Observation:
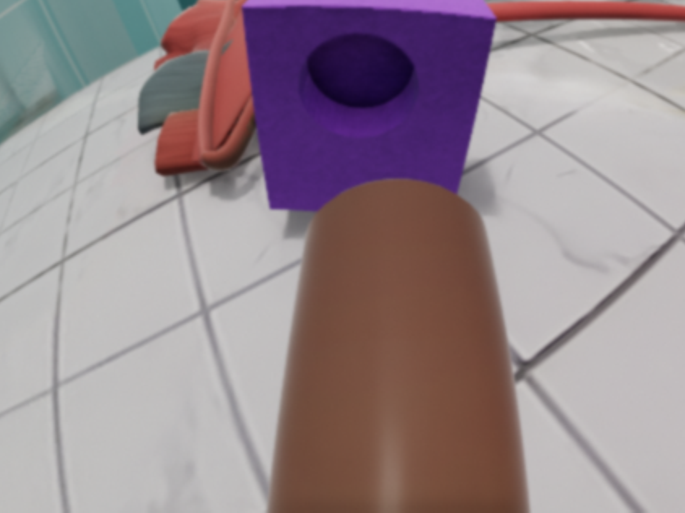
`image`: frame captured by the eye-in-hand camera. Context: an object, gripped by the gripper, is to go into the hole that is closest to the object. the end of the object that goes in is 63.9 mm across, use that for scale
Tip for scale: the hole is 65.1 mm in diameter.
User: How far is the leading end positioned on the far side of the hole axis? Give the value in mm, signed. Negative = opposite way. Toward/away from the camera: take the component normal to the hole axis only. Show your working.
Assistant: Leading end at (396, 243), hole at (358, 88)
Gap along the axis ≈ 104.6 mm
Pushed straight in, it lands at (391, 93)
Its miss has a component of 3.7 px away from the camera
Scale that way ≈ 1.59 px/mm
Offset = 3.7 / 1.59 = 2.3 mm
So: +2.3
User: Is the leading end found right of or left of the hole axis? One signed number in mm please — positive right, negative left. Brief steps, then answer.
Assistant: Leading end at (396, 243), hole at (358, 88)
Gap along the axis ≈ 104.6 mm
Pushed straight in, it lands at (391, 93)
Its miss has a component of 33.0 px right
Scale that way ≈ 1.85 px/mm
Offset = 33.0 / 1.85 = 17.8 mm
So: +17.8
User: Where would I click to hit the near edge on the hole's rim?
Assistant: (358, 33)
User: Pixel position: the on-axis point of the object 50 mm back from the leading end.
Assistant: (398, 375)
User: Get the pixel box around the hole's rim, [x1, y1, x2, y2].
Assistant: [298, 33, 418, 137]
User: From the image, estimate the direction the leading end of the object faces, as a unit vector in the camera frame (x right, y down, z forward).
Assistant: [0.03, -0.69, 0.72]
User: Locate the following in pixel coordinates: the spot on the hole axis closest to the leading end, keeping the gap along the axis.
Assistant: (345, 237)
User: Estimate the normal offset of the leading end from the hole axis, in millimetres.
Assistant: 18.0 mm
